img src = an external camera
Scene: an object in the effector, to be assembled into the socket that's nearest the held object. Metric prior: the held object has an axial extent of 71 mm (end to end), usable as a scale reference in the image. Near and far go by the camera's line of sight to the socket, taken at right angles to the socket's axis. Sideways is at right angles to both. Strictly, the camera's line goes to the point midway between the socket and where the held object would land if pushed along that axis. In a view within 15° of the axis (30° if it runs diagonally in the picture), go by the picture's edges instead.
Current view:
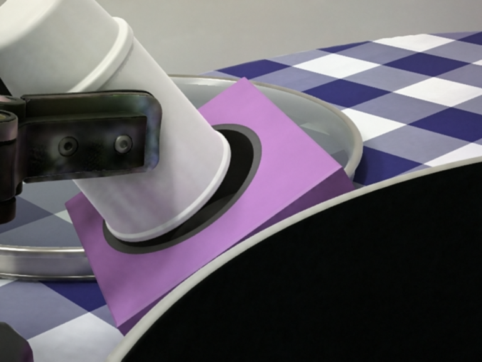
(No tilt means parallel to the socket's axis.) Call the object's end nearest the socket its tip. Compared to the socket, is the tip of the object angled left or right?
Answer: Right.
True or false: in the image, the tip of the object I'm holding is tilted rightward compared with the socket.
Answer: True
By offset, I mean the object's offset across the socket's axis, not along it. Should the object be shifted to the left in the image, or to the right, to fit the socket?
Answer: It should be shifted to the right.
